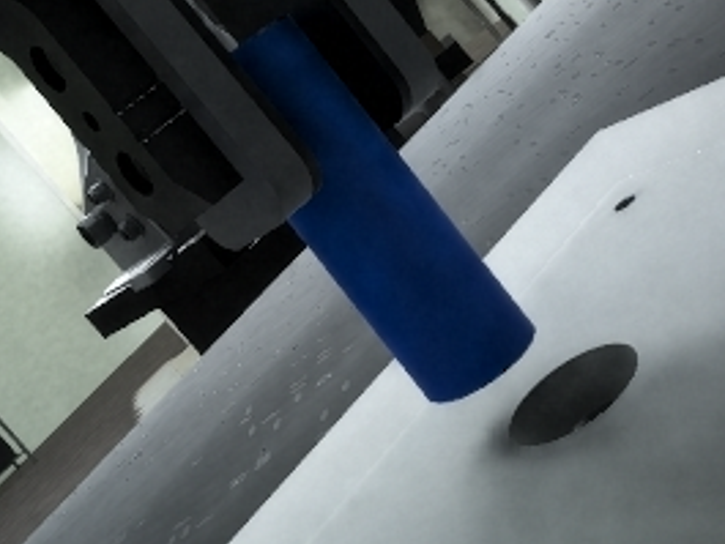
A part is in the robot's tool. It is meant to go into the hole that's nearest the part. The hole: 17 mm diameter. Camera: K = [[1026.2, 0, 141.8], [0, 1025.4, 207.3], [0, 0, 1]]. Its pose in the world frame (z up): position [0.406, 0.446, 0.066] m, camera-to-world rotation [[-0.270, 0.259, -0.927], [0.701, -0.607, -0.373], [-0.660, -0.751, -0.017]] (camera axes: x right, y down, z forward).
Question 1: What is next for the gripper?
Swing the part's upper end 3° left and 3° to the near side, pivoting on its lower end. Shift the part 5.7 mm right and 5.8 mm to the near side. Then slide it straight in.
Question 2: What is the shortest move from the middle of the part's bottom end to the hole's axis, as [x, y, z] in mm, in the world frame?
[4.5, 6.8, 0.0]
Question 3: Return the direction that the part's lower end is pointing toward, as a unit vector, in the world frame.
[0.06, -0.04, -1.00]
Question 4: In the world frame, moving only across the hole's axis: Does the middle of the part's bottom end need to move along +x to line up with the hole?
yes
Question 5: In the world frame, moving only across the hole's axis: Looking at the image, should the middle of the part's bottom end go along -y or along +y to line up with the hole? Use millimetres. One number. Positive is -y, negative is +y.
-6.8
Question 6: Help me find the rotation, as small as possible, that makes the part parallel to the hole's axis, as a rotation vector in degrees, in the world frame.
[2, 4, 0]
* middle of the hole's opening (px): x=570, y=392
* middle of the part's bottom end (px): x=482, y=365
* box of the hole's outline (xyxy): [509, 343, 636, 444]
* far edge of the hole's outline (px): x=550, y=371
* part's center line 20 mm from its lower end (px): x=382, y=237
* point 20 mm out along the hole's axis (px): x=458, y=264
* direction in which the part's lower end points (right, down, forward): [0.61, 0.79, -0.03]
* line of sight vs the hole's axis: 67°
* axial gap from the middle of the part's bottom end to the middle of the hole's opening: 6.8 mm
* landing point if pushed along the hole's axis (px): x=519, y=407
